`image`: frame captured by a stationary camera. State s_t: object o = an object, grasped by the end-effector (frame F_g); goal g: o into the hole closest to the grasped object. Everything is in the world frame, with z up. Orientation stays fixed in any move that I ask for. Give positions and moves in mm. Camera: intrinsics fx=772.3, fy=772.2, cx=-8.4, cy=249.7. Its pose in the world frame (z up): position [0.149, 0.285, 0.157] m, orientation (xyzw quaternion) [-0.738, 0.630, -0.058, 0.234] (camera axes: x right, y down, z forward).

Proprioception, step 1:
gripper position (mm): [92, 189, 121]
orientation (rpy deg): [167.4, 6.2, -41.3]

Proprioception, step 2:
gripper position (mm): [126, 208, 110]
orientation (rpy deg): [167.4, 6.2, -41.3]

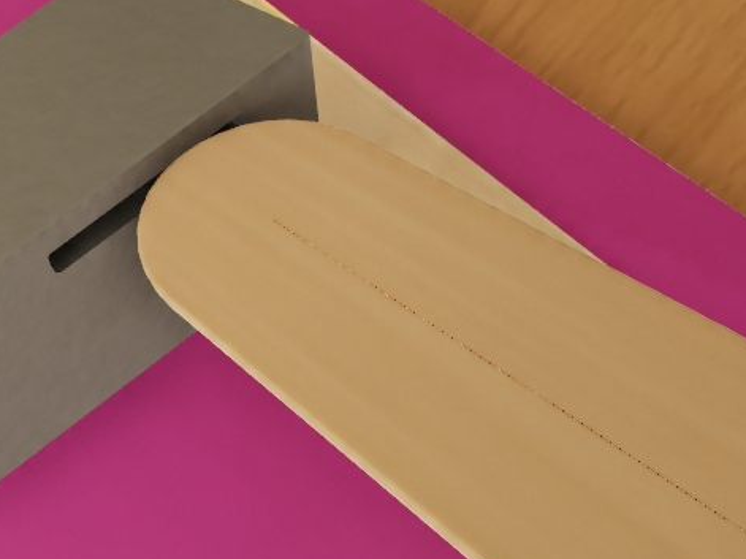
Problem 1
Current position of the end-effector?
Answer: [126, 208, 110]
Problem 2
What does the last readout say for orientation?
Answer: [167.4, 6.2, -41.3]
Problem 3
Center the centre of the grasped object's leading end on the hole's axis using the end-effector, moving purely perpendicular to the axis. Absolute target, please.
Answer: [123, 210, 107]
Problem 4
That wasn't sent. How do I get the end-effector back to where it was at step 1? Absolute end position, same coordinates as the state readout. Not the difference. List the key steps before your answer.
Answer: Now at [126, 208, 110]
Move by [-34, -19, 11]
x: 126 - 34 = 92
y: 208 - 19 = 189
z: 110 + 11 = 121
Final answer: [92, 189, 121]
